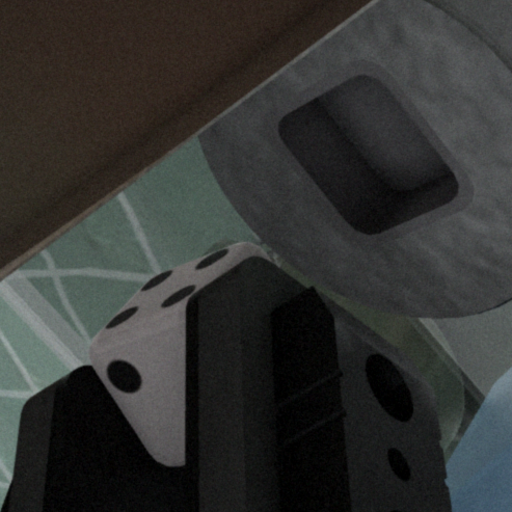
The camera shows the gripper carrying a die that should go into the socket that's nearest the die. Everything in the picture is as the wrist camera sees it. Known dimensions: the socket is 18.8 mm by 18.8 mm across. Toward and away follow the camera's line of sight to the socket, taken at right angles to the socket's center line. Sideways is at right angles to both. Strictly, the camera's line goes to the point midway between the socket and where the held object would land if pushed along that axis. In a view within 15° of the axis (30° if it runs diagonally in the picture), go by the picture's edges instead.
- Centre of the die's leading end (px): (241, 314)
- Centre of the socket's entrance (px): (366, 158)
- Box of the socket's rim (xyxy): [268, 66, 469, 241]
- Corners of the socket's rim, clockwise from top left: (268, 124), (371, 66), (469, 193), (361, 241)
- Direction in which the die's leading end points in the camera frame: [0.38, -0.49, 0.79]
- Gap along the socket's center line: 31 mm
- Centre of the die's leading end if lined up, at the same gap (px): (234, 322)
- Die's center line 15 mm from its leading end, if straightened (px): (163, 410)
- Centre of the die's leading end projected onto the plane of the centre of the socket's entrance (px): (373, 149)
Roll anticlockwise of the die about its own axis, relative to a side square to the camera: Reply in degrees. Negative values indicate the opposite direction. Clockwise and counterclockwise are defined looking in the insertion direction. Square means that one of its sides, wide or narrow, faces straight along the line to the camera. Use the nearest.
-25
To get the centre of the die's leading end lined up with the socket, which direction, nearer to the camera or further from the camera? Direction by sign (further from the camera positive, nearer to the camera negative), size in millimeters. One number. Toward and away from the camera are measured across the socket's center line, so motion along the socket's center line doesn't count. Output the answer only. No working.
2
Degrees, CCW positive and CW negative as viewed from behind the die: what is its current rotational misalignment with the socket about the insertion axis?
-7°
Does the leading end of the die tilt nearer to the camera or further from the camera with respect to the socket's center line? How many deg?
Further, 13 degrees
